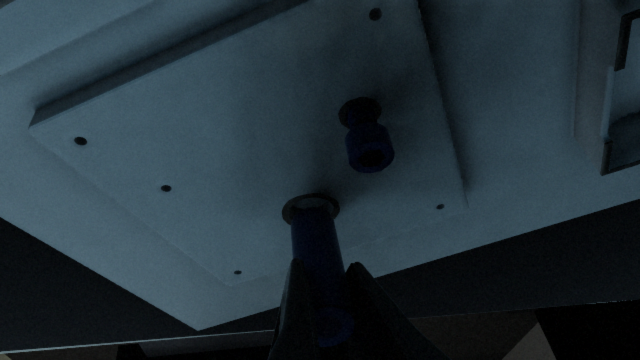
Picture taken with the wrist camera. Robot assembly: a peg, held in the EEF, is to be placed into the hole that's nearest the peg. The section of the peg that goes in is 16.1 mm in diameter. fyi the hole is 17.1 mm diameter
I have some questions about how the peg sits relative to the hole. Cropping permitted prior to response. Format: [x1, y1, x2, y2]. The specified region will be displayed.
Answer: [170, 130, 400, 360]
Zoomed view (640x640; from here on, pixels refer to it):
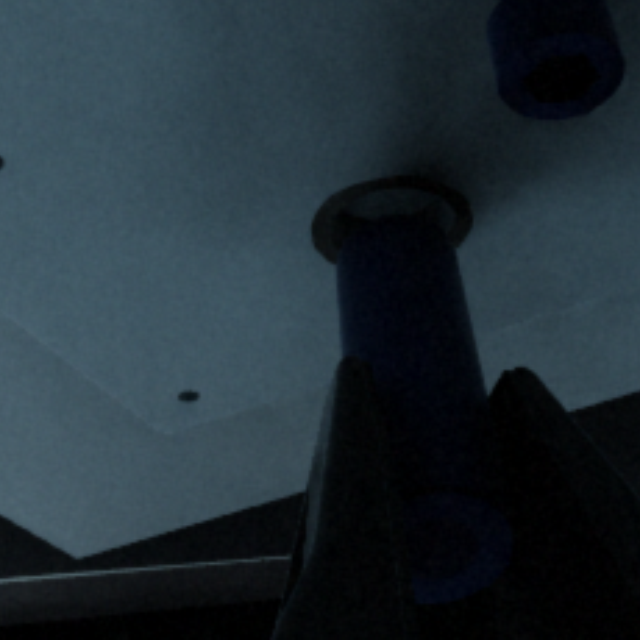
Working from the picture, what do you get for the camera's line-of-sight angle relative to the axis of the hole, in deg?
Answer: 53
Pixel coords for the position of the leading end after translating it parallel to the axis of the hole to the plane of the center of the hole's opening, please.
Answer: (391, 228)
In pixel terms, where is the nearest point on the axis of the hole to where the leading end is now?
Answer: (397, 263)
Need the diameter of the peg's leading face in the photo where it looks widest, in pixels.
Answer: 122
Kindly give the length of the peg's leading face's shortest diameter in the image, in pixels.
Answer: 100
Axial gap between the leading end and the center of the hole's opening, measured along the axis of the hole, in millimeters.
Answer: 5.9 mm
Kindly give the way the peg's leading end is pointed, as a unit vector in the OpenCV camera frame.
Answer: [-0.10, -0.48, 0.87]
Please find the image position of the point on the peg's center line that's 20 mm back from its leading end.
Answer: (410, 359)
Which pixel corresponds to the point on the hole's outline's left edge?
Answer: (329, 236)
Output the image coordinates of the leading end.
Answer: (396, 263)
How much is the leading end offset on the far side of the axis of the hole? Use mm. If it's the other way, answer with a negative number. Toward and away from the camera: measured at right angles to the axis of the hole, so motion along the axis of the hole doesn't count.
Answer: 0.0
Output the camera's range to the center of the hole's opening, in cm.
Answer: 17.1 cm
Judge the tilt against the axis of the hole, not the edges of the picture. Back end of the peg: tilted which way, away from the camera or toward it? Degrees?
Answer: Toward the camera, 20°
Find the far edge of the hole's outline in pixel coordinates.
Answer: (398, 264)
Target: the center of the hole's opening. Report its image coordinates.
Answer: (393, 227)
